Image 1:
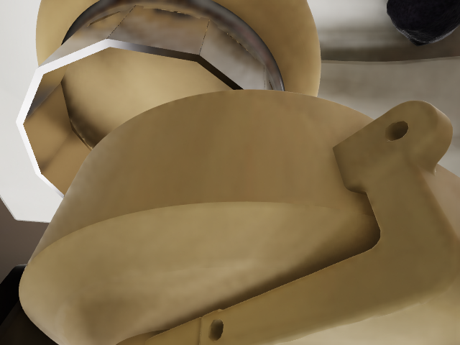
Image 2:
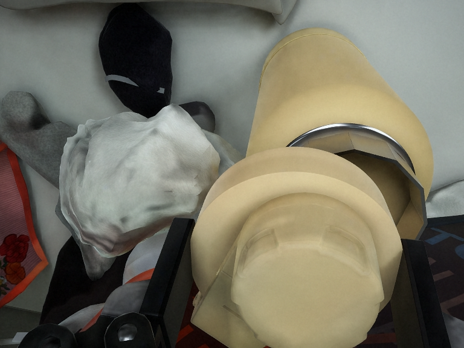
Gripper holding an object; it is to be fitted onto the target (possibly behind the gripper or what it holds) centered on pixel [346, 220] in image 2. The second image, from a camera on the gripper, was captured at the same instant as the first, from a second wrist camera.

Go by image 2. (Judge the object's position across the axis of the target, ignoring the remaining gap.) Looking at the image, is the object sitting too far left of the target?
Yes
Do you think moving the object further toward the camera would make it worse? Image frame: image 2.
Yes
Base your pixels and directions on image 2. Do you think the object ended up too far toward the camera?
Yes
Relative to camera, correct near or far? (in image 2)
Far
